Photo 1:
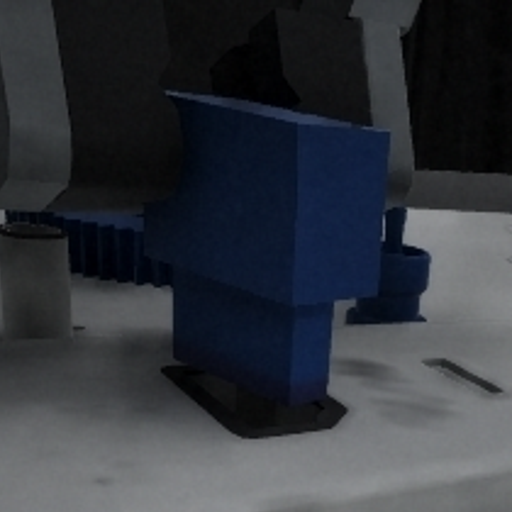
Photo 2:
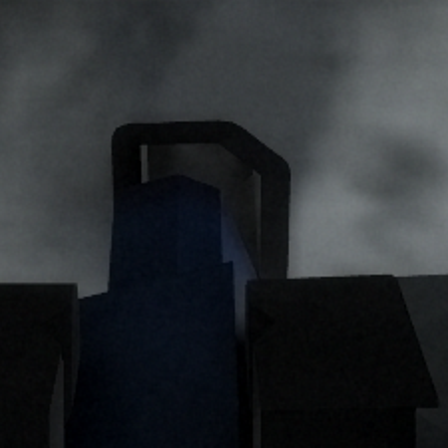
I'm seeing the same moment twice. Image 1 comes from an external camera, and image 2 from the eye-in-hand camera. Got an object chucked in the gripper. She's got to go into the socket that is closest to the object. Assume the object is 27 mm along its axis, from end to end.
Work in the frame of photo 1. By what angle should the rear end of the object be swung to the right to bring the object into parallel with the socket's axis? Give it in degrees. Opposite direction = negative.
-0.2
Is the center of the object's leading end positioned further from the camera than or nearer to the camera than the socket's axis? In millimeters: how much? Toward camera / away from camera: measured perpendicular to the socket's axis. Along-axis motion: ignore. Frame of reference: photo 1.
nearer, 1 mm
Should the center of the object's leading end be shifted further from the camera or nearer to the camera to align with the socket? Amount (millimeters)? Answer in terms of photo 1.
further, 1 mm
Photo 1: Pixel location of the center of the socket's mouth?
(258, 394)
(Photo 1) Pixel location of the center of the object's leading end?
(257, 376)
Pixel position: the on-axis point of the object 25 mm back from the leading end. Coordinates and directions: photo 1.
(266, 131)
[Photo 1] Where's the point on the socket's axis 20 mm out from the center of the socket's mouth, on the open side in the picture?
(264, 206)
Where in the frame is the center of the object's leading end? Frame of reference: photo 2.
(197, 255)
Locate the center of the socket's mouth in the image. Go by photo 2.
(201, 229)
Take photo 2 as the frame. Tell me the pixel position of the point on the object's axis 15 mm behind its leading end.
(199, 432)
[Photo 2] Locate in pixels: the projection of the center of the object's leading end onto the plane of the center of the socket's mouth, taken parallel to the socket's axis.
(196, 233)
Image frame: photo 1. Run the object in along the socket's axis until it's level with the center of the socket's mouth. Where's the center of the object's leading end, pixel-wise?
(257, 395)
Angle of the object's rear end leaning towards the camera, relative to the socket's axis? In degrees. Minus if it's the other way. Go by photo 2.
-0.4
